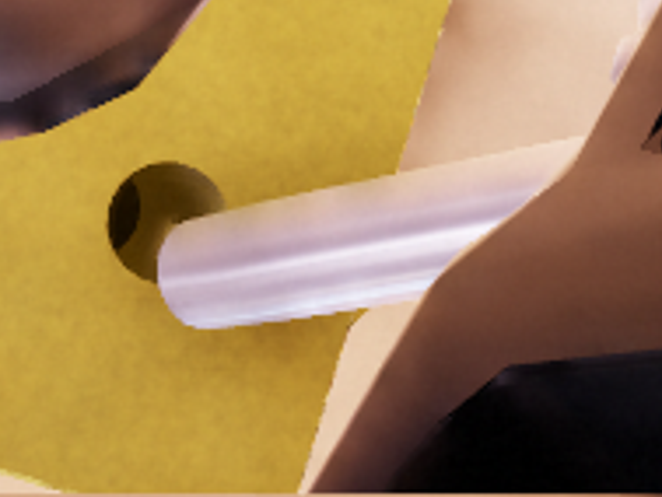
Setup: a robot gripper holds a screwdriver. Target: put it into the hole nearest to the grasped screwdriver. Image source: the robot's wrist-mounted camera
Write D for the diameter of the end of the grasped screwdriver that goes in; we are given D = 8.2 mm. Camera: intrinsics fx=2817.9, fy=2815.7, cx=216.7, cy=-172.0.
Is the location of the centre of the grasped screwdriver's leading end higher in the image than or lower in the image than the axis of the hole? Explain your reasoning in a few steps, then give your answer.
Leading end at (201, 273), hole at (168, 223)
Gap along the axis ≈ 11.1 mm
Pushed straight in, it lands at (167, 264)
Its miss has a component of 41.5 px toward the bottom of the picture
Scale that way ≈ 13.72 px/mm
Offset = 41.5 / 13.72 = 3.0 mm
Answer: Lower
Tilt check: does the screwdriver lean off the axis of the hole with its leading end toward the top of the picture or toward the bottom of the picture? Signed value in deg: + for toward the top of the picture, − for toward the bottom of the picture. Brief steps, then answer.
Leading end at (201, 273)
30 mm back along its center line: (497, 219)
If it were straight, that would be at (313, 304)
The difference has a component of 78.7 px toward the top of the picture
At about 16.7 px/mm, that's 78.7 / 16.7 = 4.7 mm
Its tail end leans asin(4.7 / 30) = 9° that way, so its leading end points toward the bottom of the picture
Answer: -9
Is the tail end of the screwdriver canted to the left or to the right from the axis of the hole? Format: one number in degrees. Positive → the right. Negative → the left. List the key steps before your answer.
Leading end at (201, 273)
30 mm back along its center line: (497, 219)
If it were straight, that would be at (313, 304)
The difference has a component of 200.4 px to the right
At about 15.86 px/mm, that's 200.4 / 15.86 = 12.6 mm
Its tail end leans asin(12.6 / 30) = 25° that way, so its leading end points to the left
Answer: +25
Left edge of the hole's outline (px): (106, 223)
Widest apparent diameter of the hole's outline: 124 px
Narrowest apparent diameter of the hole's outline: 122 px
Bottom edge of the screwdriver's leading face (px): (206, 330)
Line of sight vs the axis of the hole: 12 deg
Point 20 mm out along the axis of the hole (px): (231, 235)
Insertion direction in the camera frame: [-0.23, 0.09, 0.97]
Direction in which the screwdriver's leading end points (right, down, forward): [-0.61, 0.23, 0.76]
